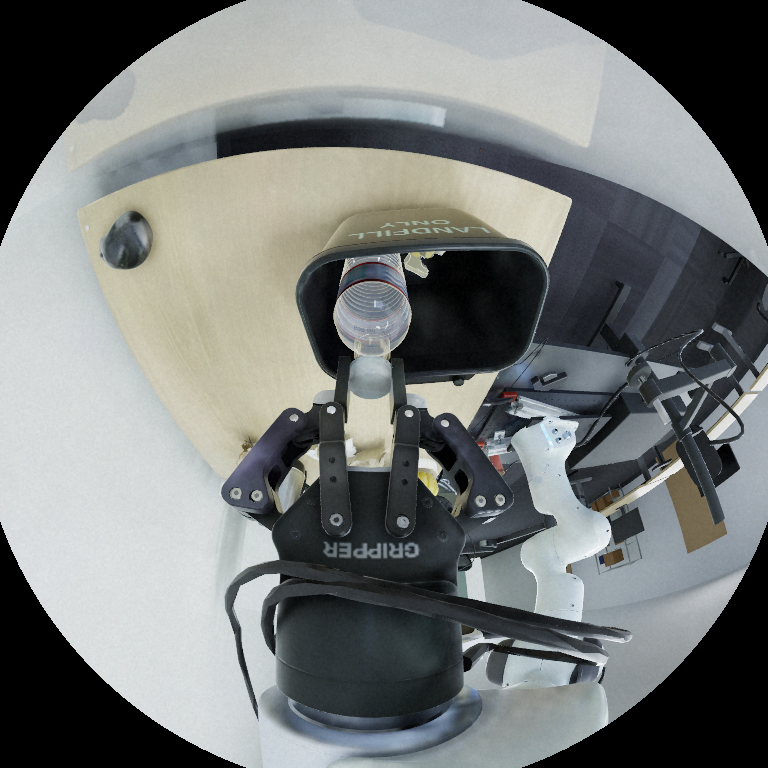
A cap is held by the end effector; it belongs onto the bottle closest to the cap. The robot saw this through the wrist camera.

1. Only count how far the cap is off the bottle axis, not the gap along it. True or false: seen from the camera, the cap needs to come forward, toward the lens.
False

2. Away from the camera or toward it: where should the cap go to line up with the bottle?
Away from it
